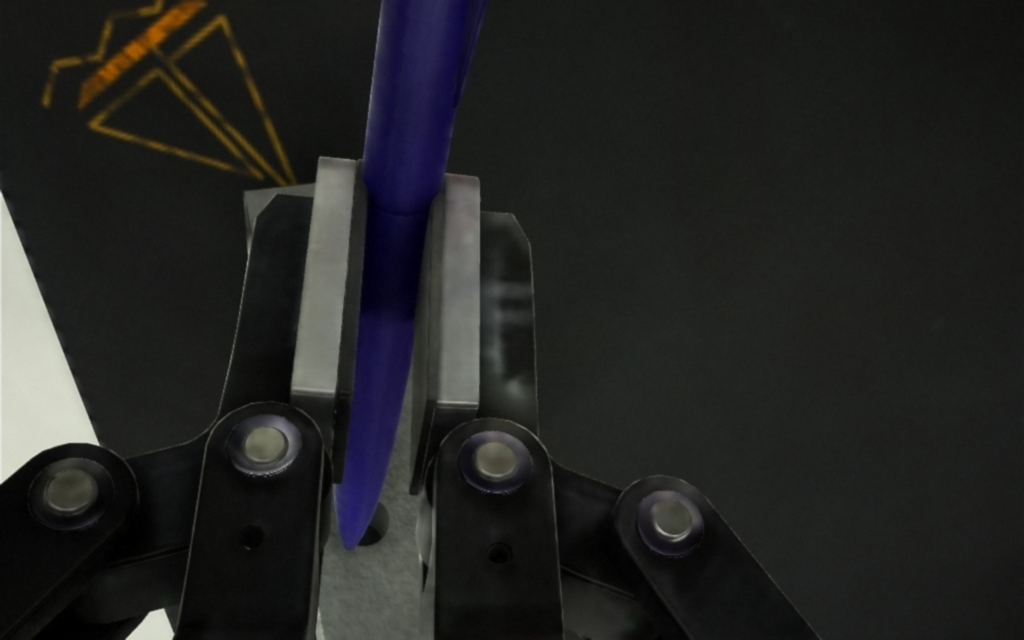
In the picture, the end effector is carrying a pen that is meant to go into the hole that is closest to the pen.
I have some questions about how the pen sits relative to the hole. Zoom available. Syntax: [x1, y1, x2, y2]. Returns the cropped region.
[270, 420, 480, 630]
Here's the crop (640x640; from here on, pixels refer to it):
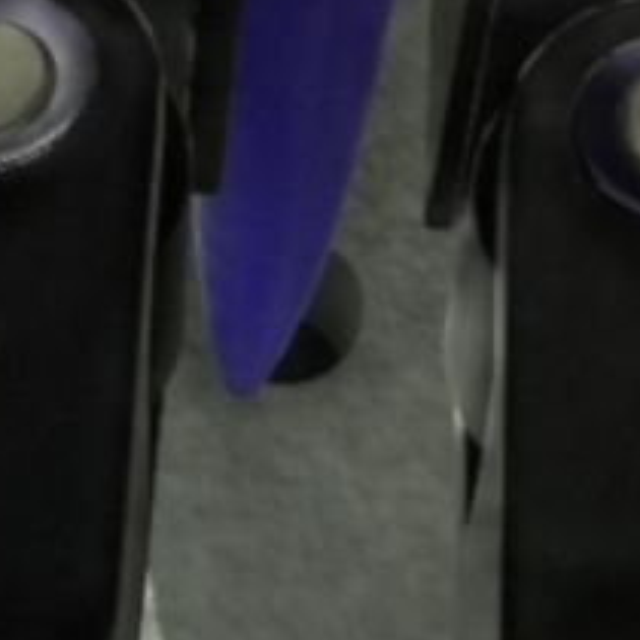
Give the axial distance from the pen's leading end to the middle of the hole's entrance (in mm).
3
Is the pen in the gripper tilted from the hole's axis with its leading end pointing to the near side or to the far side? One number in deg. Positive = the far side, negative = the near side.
-14
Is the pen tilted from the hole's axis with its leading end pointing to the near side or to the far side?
Near side
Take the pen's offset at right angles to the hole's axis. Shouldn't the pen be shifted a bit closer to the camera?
No
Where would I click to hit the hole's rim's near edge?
(273, 383)
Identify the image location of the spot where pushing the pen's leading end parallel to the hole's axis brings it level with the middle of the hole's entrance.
(240, 394)
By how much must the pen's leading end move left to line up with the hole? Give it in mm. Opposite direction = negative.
-2
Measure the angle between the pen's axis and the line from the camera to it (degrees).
30
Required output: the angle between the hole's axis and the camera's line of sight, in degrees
18
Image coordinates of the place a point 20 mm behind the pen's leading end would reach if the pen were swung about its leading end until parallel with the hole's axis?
(257, 277)
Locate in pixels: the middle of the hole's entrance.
(285, 307)
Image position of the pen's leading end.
(242, 380)
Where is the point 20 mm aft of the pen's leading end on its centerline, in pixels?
(269, 198)
